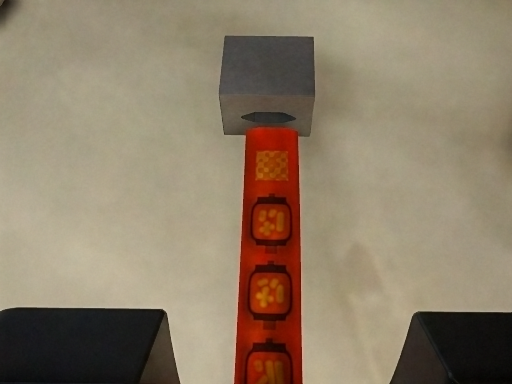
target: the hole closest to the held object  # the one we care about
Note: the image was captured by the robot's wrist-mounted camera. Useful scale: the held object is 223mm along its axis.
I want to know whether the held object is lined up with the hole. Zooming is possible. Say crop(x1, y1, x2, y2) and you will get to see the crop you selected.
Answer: crop(170, 40, 400, 270)
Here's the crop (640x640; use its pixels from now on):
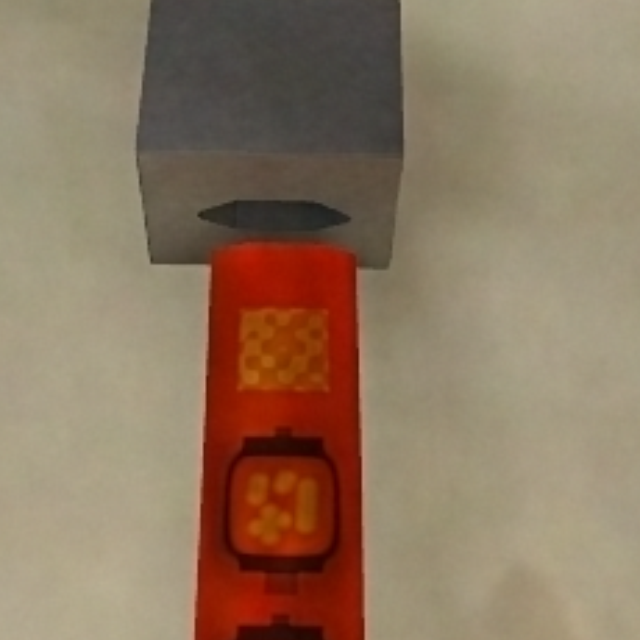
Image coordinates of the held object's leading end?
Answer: (283, 250)
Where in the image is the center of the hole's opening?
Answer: (274, 215)
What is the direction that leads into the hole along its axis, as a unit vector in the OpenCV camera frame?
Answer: [0.04, -0.87, 0.50]
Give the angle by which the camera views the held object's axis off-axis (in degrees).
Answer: 56 deg
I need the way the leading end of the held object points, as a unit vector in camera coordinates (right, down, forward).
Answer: [0.03, -0.89, 0.45]
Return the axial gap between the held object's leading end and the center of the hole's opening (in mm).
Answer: 7.0 mm
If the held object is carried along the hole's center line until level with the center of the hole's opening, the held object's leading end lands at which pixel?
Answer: (284, 214)
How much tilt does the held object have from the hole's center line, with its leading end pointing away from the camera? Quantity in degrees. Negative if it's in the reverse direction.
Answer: -3
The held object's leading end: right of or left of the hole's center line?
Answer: right
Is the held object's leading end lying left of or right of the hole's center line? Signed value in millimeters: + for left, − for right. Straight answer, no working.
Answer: -1.6
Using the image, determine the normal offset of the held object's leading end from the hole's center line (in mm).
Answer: 1.6 mm
